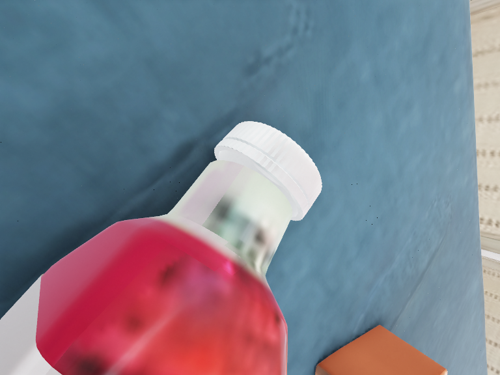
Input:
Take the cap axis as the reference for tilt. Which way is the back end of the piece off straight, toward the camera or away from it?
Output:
Toward the camera, by 9°.

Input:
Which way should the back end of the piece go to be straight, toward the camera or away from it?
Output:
Away from the camera, by 9°.

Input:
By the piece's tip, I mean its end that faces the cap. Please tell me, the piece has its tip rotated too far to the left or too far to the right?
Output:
Too far to the left.

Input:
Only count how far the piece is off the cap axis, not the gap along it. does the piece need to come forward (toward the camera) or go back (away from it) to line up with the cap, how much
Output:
back, 2 mm
